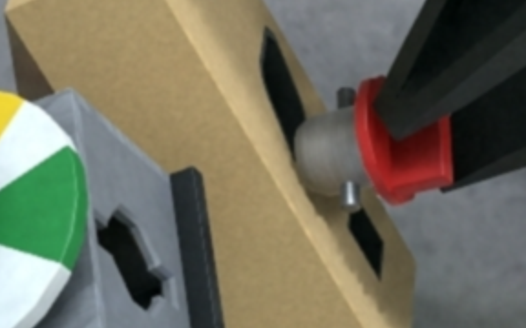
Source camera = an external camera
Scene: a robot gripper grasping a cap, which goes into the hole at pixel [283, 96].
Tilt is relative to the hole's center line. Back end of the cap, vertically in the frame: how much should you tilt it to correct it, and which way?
8°, up

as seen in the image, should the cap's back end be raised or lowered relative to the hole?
it should be raised.

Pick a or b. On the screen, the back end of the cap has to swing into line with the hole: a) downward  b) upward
b

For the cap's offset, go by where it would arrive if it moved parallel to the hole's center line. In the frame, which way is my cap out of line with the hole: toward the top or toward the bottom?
bottom

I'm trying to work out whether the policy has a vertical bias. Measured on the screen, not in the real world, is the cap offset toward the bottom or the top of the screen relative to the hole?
Bottom

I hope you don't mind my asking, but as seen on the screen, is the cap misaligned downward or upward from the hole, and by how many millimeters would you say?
Downward, 14 mm

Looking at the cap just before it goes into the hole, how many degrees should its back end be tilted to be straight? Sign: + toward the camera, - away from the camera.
-5°

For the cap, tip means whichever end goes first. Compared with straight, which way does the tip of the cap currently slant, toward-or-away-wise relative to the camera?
Away from the camera

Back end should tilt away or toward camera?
away

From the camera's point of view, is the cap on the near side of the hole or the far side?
The near side.

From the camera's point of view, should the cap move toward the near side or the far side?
Toward the far side.
